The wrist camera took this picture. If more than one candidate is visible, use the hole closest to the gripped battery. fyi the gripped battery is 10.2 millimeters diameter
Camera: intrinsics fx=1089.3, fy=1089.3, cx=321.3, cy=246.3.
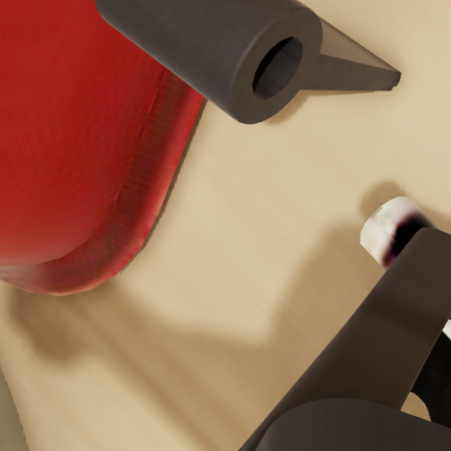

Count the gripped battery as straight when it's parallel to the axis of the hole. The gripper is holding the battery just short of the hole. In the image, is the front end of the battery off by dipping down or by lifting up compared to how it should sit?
up
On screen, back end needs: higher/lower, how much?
Higher, 8.2°
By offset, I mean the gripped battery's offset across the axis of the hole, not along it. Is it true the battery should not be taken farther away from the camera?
No
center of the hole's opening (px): (278, 68)
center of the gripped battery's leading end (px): (379, 215)
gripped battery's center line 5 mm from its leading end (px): (400, 237)
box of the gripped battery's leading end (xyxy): [353, 190, 405, 239]
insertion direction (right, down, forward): [-0.73, -0.58, 0.37]
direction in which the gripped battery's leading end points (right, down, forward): [-0.62, -0.68, 0.39]
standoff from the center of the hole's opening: 31 mm
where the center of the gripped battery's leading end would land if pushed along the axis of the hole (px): (236, 106)
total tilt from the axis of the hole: 8.6 degrees
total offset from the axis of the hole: 10 mm
